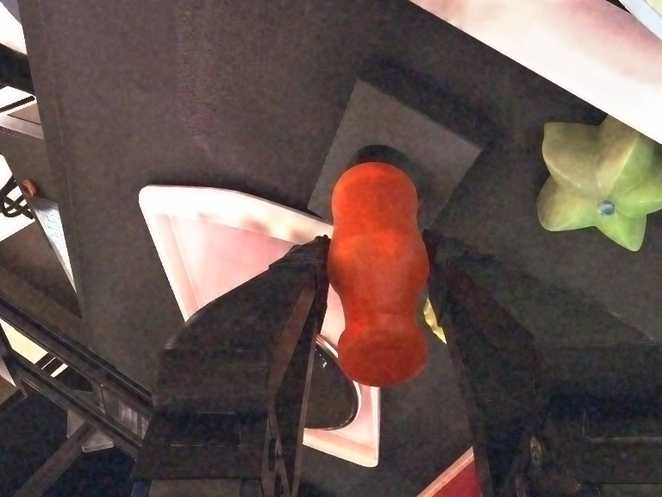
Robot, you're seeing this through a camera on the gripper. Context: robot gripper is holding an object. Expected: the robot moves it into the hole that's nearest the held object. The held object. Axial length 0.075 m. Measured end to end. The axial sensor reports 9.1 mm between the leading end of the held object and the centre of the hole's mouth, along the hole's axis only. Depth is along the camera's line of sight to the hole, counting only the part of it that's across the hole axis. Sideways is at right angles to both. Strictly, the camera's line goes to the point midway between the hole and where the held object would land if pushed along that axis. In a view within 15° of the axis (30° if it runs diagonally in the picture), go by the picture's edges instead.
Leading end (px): (374, 196)
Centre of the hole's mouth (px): (384, 183)
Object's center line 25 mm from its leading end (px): (376, 237)
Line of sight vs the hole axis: 36 degrees
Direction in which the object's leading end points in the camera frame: [0.04, -0.61, 0.79]
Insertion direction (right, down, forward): [0.44, -0.57, 0.69]
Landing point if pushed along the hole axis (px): (383, 184)

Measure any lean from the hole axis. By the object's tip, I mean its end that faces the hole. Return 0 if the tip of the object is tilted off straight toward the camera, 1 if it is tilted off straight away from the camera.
1

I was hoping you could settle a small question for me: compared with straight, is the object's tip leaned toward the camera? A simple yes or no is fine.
No

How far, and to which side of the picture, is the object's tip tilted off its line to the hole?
20° to the left

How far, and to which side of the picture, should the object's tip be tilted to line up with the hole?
20° to the right
